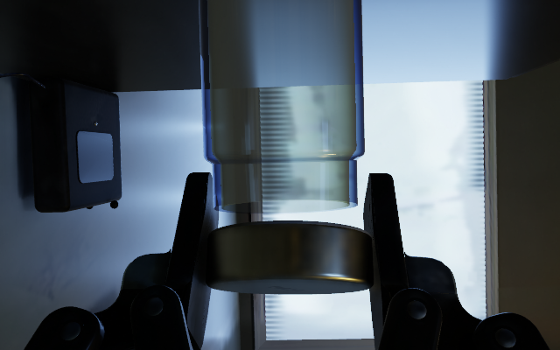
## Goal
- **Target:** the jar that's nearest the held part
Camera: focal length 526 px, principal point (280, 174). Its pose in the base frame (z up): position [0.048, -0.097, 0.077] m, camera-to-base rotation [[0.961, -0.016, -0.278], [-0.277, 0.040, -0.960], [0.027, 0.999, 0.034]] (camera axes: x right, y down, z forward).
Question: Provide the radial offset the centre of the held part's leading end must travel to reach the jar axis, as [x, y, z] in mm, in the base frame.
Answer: [-0.9, -0.1, 0.0]

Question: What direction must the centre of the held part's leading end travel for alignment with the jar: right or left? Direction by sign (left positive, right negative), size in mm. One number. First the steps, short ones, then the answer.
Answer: Leading end at (289, 237), jar at (284, 162)
Gap along the axis ≈ 20.8 mm
Pushed straight on, it lands at (287, 162)
Its miss has a component of 3.2 px right
Scale that way ≈ 3.64 px/mm
Offset = 3.2 / 3.64 = 0.9 mm
Answer: 0.9

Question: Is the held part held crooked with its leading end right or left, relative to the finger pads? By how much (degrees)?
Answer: 0 degrees

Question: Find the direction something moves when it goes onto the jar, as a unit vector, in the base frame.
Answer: [0.00, 0.00, -1.00]

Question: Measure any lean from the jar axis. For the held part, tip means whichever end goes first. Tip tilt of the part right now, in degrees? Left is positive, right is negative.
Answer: -2°

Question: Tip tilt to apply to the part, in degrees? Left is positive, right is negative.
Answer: +2°

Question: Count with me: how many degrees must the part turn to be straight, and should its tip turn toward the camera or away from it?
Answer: 19 degrees, toward the camera.

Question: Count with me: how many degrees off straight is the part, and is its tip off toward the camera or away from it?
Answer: 19 degrees, away from the camera.
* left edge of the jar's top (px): (207, 164)
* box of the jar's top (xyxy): [208, 160, 362, 164]
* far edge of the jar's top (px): (284, 161)
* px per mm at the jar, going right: 3.6
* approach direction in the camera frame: [-0.03, -1.00, -0.03]
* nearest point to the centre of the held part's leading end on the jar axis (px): (286, 237)
